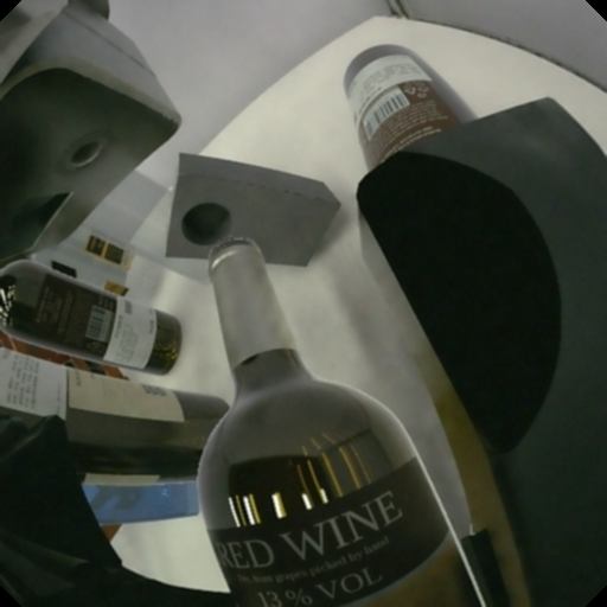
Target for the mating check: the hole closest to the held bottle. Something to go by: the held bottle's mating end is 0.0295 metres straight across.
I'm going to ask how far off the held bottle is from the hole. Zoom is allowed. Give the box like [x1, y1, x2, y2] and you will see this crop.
[70, 190, 360, 480]
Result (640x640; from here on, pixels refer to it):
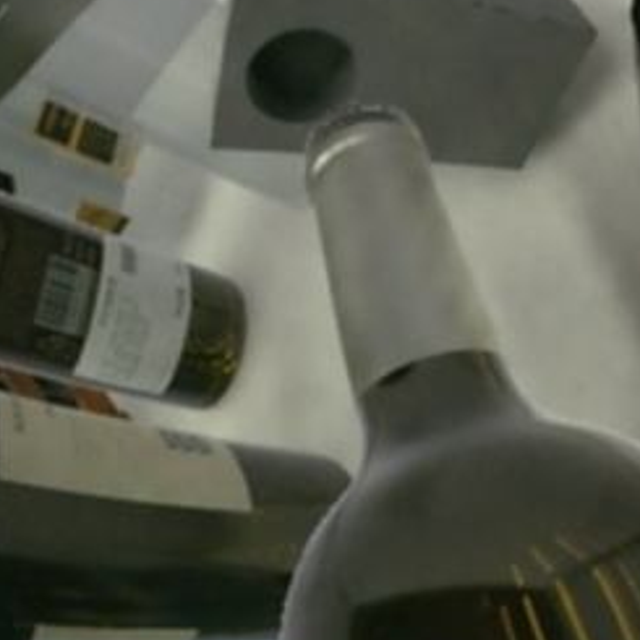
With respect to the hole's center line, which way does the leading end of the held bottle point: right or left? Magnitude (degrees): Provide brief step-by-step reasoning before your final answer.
Leading end at (359, 143)
50 mm back along its center line: (409, 312)
If it were straight, that would be at (405, 312)
The difference has a component of 3.7 px right
At about 5.14 px/mm, that's 3.7 / 5.14 = 0.7 mm
Its tail end leans asin(0.7 / 50) = 1° that way, so its leading end points left
=> Left, 1 degree
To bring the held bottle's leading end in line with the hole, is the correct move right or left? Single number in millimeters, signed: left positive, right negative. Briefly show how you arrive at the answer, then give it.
Leading end at (359, 143), hole at (301, 78)
Gap along the axis ≈ 25.3 mm
Pushed straight in, it lands at (344, 84)
Its miss has a component of 41.0 px right
Scale that way ≈ 3.7 px/mm
Offset = 41.0 / 3.7 = 11.1 mm
=> 11.1
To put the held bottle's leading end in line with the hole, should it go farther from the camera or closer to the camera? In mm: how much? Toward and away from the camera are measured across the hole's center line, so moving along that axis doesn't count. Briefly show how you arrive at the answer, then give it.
Leading end at (359, 143), hole at (301, 78)
Gap along the axis ≈ 25.3 mm
Pushed straight in, it lands at (344, 84)
Its miss has a component of 15.3 px farther from the camera
Scale that way ≈ 2.99 px/mm
Offset = 15.3 / 2.99 = 5.1 mm
=> Closer, 5.1 mm
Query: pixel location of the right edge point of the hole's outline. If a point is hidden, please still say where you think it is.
(357, 65)
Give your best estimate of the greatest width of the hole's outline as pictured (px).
114 px
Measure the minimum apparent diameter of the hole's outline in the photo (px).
93 px
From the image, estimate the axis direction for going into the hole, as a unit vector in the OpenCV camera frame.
[-0.33, -0.76, 0.56]
